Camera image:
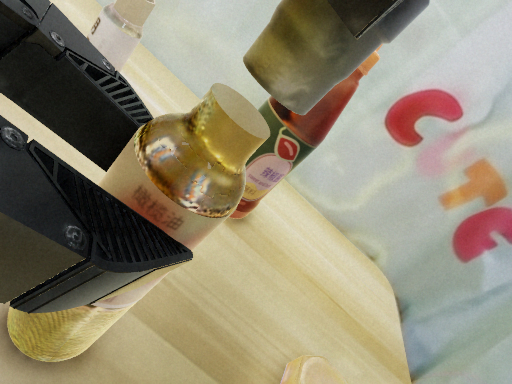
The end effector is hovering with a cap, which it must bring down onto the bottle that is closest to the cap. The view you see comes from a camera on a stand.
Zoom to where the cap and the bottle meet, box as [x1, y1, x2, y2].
[180, 0, 400, 220]
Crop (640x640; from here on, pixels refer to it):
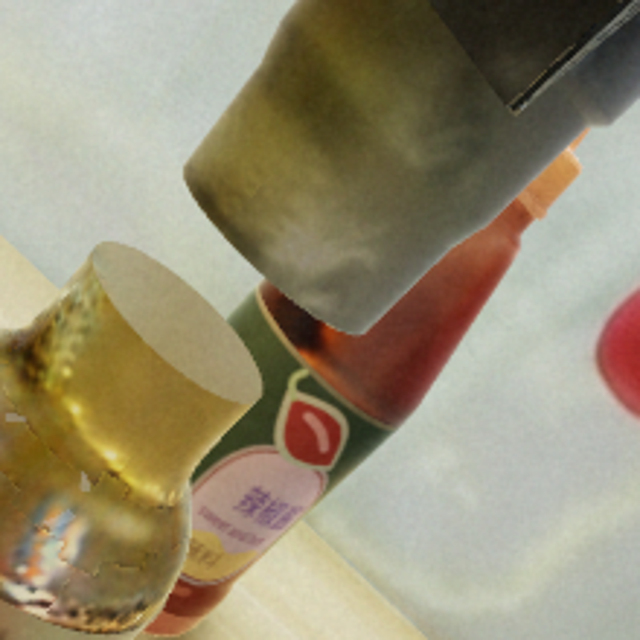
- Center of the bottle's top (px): (181, 321)
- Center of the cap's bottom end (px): (275, 250)
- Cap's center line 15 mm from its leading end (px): (372, 139)
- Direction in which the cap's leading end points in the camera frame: [-0.64, 0.63, 0.44]
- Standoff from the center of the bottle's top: 12.5 mm
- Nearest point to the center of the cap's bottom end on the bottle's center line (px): (256, 237)
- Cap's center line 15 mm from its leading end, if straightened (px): (374, 141)
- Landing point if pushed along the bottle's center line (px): (202, 332)
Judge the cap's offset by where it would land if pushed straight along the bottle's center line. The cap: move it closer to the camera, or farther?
Closer
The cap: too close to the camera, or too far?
Too far
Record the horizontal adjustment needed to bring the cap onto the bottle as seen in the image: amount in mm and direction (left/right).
2.5 mm left
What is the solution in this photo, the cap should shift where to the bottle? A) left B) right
A
